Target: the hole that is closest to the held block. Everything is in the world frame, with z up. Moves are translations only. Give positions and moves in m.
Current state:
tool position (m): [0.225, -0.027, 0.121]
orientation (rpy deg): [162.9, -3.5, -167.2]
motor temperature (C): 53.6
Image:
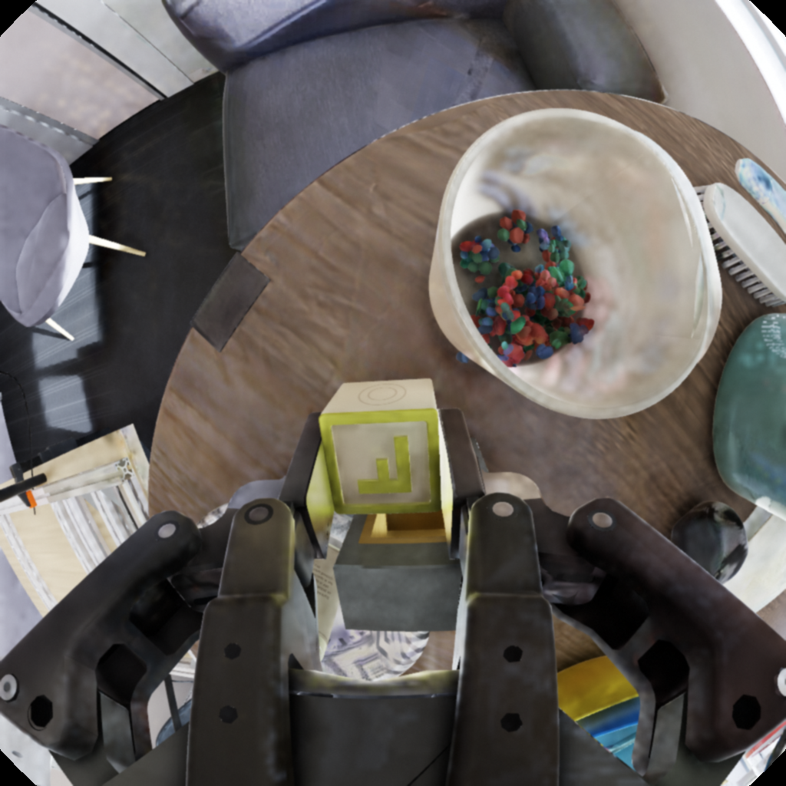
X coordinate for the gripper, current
0.225 m
